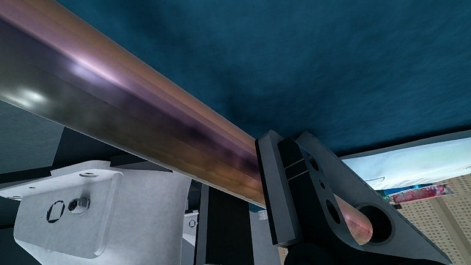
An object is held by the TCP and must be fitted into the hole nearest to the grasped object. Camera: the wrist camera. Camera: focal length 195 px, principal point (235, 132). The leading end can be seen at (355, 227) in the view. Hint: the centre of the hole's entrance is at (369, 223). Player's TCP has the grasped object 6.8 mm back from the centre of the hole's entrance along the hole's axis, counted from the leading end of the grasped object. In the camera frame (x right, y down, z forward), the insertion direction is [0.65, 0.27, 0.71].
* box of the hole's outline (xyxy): [350, 204, 391, 242]
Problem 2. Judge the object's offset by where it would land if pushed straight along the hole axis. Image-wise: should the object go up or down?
Up
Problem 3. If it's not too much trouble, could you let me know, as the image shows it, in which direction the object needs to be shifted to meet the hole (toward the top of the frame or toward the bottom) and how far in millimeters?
Toward the top of the frame, 3 mm
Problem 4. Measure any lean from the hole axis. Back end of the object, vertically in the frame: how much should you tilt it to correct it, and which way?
13.9°, down
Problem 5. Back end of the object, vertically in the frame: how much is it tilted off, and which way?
13.9°, up
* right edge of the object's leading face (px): (373, 228)
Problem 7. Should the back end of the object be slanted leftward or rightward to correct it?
It should be slanted rightward.
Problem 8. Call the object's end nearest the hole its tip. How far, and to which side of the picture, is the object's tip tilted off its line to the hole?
5.1° to the right
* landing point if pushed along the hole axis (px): (356, 226)
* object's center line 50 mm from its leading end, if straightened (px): (335, 234)
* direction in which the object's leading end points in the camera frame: [0.70, 0.47, 0.54]
